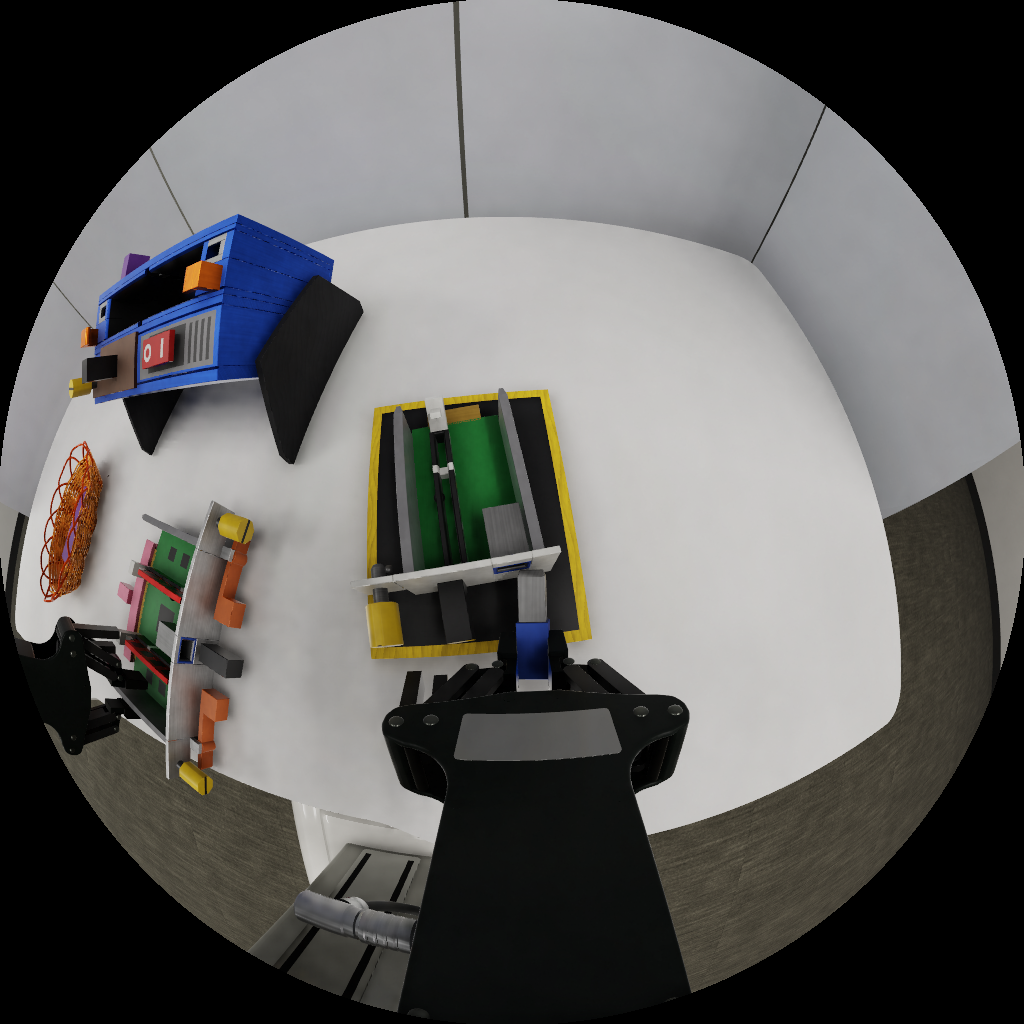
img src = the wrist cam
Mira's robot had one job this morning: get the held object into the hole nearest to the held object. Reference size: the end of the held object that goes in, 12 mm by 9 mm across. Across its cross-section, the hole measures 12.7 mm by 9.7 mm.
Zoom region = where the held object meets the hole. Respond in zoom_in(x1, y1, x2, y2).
zoom_in(440, 530, 600, 690)
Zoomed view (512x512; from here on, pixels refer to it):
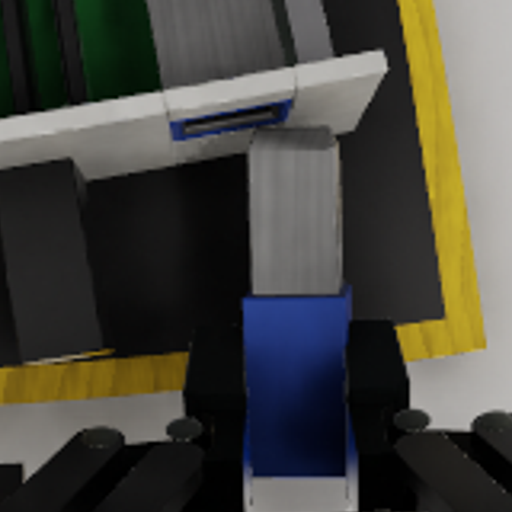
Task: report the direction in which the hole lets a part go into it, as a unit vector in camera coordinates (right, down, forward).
[-0.19, -0.91, 0.36]
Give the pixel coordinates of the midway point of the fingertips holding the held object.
(295, 374)
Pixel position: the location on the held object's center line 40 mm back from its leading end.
(300, 406)
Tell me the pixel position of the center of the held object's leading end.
(293, 127)
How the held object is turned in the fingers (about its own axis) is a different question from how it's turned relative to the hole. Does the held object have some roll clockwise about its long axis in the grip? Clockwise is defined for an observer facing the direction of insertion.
no
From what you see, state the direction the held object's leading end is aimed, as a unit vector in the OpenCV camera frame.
[-0.03, -0.99, 0.15]
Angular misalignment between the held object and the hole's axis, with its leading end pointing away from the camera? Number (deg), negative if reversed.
-12
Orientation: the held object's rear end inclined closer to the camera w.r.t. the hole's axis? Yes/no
no
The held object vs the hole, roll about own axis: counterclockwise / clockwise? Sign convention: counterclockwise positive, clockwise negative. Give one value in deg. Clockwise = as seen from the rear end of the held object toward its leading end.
11
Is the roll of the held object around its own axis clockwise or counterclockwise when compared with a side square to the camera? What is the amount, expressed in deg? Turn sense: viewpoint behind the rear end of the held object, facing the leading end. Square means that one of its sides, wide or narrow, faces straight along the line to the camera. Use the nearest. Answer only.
counterclockwise, 6 degrees
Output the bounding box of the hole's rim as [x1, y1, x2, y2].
[182, 104, 280, 138]
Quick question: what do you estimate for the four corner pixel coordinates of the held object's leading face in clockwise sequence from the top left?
(250, 128), (258, 127), (334, 125), (331, 126)
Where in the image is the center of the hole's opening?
(230, 121)
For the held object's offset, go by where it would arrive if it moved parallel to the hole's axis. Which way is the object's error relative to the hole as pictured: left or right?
Right
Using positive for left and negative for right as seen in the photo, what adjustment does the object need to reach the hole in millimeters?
+8 mm
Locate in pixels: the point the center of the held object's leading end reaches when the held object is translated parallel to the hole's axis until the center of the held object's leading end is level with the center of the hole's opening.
(289, 109)
